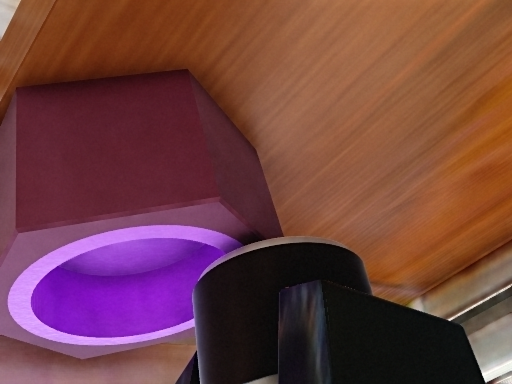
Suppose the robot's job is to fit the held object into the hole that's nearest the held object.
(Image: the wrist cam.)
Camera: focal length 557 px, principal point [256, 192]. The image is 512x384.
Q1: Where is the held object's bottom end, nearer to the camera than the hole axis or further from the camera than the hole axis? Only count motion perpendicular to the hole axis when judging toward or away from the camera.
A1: nearer
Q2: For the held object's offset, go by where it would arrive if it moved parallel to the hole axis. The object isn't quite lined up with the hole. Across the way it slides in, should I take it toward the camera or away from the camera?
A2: away
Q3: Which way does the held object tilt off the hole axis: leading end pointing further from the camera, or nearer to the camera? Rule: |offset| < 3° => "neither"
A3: neither
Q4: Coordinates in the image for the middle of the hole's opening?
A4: [138, 293]
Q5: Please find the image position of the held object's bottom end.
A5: [276, 275]
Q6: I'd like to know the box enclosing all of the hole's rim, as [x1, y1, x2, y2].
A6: [30, 238, 237, 337]
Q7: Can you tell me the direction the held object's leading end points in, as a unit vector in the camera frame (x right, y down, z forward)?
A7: [-0.15, -0.81, 0.56]
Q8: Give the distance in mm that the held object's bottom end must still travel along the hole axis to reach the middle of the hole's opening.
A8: 3.7 mm
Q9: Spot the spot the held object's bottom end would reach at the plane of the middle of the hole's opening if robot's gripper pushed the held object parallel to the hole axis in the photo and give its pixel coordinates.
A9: [271, 258]
